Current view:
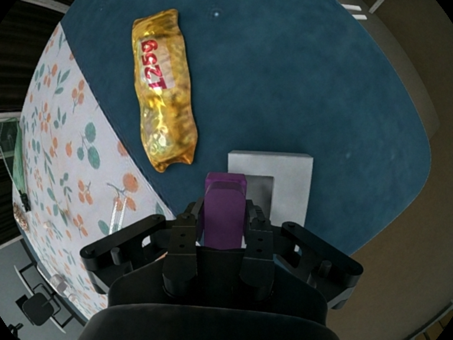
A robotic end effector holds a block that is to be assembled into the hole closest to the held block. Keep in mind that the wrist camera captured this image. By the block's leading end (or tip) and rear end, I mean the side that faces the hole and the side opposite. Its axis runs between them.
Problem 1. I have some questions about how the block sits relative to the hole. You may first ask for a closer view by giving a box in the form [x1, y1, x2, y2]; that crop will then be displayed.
[140, 100, 300, 260]
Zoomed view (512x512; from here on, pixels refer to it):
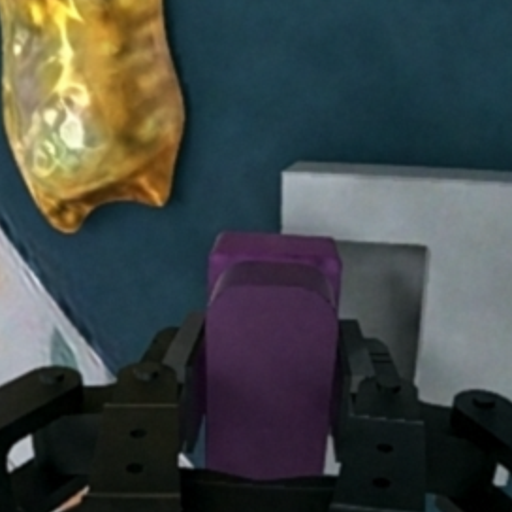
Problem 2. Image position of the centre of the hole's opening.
(367, 347)
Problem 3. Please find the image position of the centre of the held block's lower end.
(271, 343)
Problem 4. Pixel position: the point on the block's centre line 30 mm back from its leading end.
(268, 396)
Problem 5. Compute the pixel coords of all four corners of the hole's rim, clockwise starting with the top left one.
(316, 238), (431, 245), (411, 442), (310, 433)
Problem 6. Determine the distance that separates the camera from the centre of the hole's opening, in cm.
17.6 cm
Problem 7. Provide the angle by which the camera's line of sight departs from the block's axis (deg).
25°
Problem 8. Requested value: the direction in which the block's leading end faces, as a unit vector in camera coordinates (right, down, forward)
[0.02, -0.23, 0.97]
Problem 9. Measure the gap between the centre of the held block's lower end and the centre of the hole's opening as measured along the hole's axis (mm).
11.8 mm
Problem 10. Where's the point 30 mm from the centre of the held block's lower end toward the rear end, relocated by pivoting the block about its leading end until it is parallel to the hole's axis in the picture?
(244, 393)
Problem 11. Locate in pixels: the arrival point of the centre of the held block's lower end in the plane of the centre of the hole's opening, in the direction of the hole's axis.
(280, 327)
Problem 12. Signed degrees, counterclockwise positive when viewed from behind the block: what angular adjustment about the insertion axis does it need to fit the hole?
+2
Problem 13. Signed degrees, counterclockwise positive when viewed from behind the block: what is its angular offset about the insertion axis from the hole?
-2
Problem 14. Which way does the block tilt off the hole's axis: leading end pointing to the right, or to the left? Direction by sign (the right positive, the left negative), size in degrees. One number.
-11
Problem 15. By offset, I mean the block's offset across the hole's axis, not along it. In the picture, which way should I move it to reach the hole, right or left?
right
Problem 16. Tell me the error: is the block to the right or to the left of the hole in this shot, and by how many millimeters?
To the left, 26.3 millimeters
